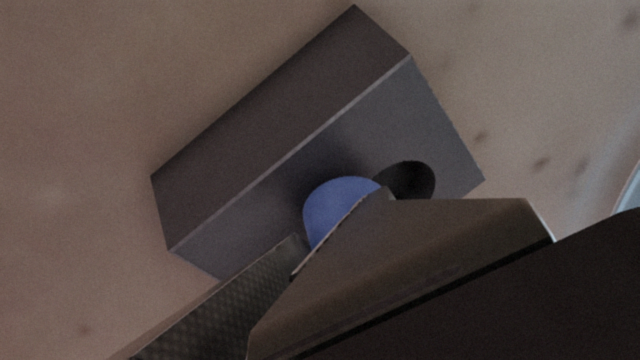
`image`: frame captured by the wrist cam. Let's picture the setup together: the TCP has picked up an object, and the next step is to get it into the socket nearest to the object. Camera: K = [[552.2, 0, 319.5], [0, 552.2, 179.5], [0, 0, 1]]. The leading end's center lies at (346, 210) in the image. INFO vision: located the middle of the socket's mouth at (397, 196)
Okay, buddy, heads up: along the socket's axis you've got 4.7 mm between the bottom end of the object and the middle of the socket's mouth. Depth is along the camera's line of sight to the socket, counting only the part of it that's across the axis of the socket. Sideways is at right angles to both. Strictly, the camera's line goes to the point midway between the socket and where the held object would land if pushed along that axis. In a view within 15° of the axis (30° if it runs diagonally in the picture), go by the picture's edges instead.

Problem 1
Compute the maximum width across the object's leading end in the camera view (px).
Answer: 89
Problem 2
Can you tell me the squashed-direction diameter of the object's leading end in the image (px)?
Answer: 67
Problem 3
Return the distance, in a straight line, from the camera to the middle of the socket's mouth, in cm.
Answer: 13.5 cm
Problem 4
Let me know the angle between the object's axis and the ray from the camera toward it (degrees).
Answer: 41
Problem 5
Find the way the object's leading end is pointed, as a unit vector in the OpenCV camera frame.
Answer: [-0.10, -0.60, 0.79]
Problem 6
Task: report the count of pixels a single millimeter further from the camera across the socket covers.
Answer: 2.7
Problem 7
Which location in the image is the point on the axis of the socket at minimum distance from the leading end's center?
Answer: (406, 208)
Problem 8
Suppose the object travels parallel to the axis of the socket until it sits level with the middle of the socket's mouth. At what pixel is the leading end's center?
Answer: (338, 197)
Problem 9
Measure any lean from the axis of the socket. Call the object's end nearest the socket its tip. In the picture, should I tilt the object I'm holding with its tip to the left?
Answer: Yes
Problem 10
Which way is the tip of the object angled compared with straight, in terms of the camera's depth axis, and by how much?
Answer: Away from the camera, 9°
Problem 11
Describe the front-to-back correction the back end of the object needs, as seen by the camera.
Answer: Leaning away from the camera
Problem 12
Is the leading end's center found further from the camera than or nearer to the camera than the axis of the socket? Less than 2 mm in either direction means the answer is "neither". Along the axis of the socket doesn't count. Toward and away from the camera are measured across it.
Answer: nearer
